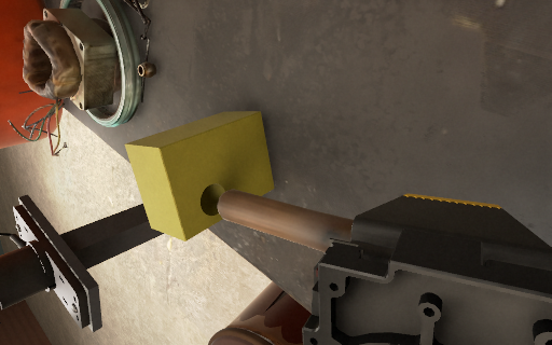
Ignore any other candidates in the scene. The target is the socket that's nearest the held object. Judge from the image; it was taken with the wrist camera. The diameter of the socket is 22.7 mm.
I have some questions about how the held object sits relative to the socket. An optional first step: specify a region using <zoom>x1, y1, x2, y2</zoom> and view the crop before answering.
<zoom>170, 140, 300, 270</zoom>
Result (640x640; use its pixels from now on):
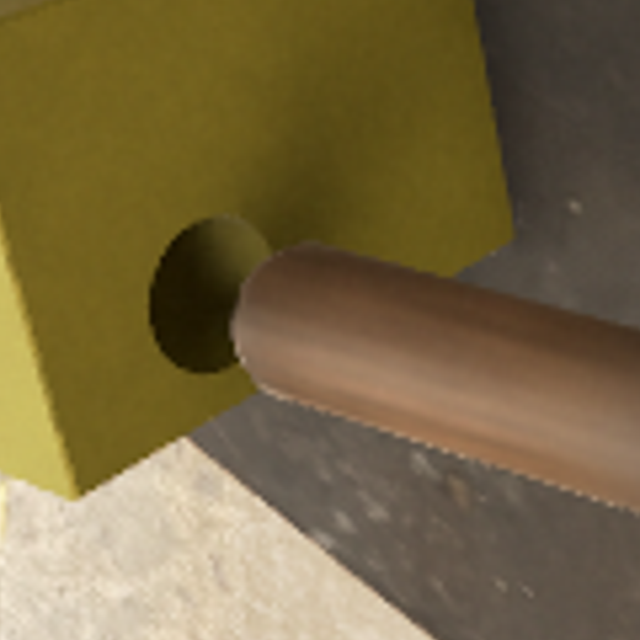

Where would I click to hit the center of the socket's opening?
(214, 294)

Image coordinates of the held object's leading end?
(274, 312)

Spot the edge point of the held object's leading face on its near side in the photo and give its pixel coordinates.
(229, 301)

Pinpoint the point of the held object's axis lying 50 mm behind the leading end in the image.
(558, 396)

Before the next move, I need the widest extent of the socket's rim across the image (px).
162 px

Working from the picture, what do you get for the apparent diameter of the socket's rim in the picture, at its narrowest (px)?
124 px

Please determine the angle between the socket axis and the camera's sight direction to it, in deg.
40°

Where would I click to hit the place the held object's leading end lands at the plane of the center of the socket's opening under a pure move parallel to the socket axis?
(242, 304)

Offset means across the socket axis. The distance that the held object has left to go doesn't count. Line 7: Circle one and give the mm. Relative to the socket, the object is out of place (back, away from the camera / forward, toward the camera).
Back, away from the camera, 5 mm

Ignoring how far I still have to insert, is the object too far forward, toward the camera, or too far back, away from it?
It's too far back.

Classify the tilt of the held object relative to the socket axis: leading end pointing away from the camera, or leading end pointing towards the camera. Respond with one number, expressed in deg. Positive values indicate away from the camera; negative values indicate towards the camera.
-5

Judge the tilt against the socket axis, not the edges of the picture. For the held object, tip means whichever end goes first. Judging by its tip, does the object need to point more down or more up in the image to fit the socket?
down

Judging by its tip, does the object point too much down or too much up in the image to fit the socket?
up
